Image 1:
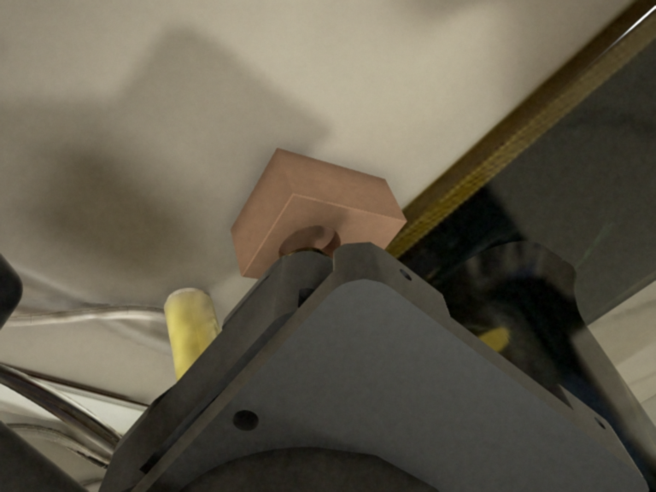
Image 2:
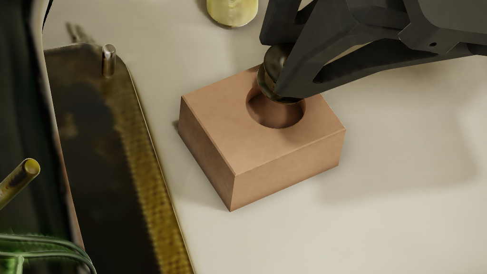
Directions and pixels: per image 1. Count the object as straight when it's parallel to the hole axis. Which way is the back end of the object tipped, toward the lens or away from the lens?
Toward the lens

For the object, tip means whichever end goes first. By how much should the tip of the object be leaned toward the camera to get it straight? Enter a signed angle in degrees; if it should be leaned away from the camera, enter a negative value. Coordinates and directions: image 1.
10°

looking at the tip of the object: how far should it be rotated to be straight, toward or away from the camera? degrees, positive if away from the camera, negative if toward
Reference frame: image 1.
-10°

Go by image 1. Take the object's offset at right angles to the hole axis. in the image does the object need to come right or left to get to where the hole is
right

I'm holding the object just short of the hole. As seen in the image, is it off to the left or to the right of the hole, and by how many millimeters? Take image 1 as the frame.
To the left, 4.4 mm

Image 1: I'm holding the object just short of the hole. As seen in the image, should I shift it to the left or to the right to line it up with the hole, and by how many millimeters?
To the right, 4.4 mm

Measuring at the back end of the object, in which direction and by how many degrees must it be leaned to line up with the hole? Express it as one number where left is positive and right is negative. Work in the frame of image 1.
+3°

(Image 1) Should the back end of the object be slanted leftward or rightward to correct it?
It should be slanted leftward.

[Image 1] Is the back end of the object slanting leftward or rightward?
It slants rightward.
